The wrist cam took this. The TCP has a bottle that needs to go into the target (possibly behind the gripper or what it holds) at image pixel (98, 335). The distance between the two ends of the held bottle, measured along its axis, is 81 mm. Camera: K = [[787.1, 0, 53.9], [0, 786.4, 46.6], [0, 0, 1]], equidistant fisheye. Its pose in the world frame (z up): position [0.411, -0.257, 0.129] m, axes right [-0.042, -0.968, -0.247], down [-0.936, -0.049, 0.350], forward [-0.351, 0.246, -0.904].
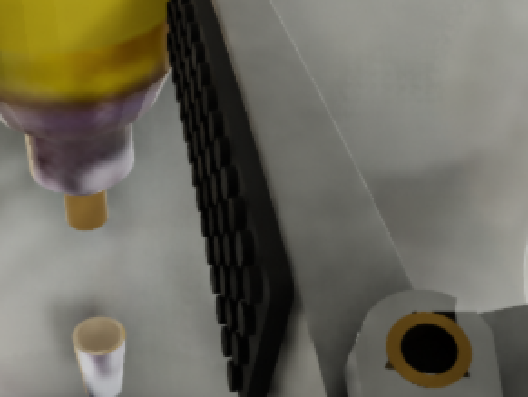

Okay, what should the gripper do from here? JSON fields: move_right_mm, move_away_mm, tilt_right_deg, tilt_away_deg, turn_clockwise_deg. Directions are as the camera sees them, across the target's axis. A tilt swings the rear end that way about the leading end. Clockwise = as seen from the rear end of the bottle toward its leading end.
{"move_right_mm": 0.2, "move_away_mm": -0.2, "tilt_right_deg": 0, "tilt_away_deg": 1, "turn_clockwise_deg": 0}

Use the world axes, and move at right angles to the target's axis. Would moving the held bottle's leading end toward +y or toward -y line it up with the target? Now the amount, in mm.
-y, 0.3 mm

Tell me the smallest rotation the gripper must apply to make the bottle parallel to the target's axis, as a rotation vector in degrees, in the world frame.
[0, 1, 0]

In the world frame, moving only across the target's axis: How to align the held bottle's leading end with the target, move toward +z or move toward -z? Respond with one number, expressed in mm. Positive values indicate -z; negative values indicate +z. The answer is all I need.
-0.1

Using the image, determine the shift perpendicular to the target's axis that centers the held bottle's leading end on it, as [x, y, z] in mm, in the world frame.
[0.0, -0.3, 0.1]
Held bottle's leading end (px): [87, 217]
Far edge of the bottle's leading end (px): [86, 204]
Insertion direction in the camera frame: [0.09, 0.90, 0.42]
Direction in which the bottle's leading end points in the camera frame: [0.10, 0.90, 0.43]
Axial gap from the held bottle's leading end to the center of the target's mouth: 30.0 mm
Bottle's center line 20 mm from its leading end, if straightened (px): [78, 119]
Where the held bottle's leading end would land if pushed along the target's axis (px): [97, 335]
